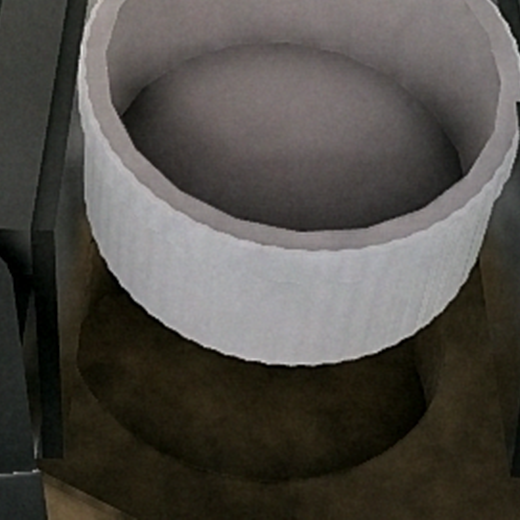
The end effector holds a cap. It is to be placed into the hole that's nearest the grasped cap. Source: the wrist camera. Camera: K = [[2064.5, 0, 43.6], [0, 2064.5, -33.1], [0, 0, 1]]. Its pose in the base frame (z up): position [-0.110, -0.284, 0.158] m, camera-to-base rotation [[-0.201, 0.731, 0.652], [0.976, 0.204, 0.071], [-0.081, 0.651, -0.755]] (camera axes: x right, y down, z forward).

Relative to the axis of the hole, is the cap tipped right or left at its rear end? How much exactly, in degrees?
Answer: 0°
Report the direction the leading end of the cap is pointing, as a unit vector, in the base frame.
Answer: [0.97, 0.19, -0.14]
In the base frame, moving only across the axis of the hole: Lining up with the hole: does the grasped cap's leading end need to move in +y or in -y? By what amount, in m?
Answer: 0.0003 m -y
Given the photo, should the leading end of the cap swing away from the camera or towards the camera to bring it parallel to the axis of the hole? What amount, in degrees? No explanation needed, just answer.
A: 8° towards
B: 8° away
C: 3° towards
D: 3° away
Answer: A
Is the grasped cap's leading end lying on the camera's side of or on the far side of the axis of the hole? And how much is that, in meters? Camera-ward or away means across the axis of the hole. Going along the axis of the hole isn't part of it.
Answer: 0.0019 m to the camera's side
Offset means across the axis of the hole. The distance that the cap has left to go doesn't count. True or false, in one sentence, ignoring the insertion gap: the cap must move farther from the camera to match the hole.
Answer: True, it must move farther from the camera.
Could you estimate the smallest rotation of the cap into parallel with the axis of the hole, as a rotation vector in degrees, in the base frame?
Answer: [1, -8, -1]
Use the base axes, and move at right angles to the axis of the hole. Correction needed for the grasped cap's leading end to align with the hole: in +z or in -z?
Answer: -z
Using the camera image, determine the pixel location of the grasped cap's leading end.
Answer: (281, 198)
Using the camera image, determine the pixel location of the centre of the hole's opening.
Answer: (255, 321)
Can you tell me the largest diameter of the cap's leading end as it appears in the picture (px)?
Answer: 400
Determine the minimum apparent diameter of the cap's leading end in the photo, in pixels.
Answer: 324
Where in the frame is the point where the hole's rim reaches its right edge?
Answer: (445, 355)
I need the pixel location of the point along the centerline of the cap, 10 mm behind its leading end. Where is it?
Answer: (293, 121)
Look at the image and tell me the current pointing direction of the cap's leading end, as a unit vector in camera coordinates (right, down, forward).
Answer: [0.00, 0.66, 0.75]
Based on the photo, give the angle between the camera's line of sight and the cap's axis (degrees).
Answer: 35
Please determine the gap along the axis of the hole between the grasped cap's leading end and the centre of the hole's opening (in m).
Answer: 0.0172
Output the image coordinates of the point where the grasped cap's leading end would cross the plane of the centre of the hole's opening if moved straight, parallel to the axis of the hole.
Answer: (259, 339)
